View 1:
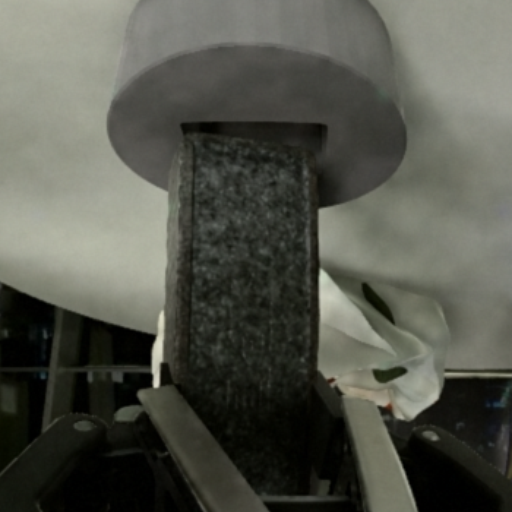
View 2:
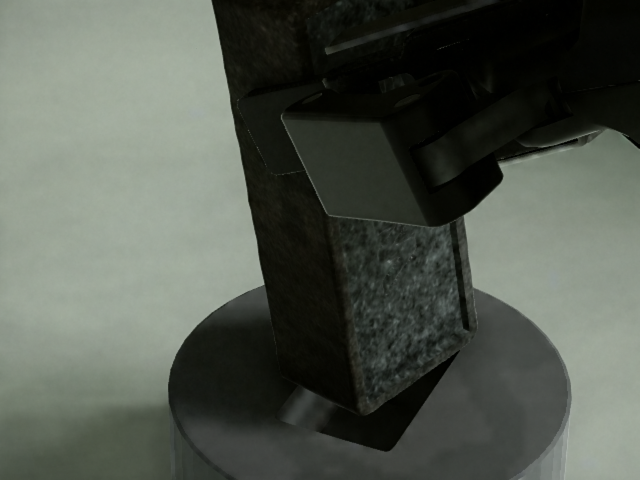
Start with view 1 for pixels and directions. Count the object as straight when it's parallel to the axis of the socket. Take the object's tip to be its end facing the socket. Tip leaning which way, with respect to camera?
Toward the camera.
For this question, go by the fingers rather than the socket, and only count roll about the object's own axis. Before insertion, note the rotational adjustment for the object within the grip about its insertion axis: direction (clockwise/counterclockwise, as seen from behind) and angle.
Counterclockwise, 6°
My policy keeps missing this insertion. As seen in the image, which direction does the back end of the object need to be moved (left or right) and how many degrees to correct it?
Left, 3 degrees
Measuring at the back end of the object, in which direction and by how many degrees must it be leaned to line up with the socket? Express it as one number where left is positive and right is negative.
+3°
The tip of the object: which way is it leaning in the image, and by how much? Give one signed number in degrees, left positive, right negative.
3°
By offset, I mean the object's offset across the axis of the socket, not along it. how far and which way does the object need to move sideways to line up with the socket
6.2 mm right
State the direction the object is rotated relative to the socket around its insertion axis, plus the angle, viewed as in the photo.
clockwise, 21°
